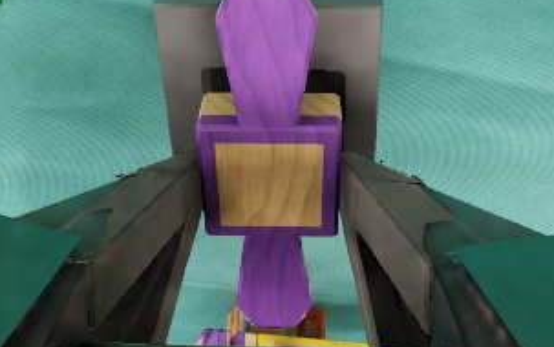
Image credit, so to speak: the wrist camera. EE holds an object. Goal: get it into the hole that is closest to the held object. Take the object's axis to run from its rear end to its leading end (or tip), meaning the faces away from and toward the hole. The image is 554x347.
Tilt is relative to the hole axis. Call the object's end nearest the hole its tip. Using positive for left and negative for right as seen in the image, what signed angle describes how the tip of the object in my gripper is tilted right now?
5°
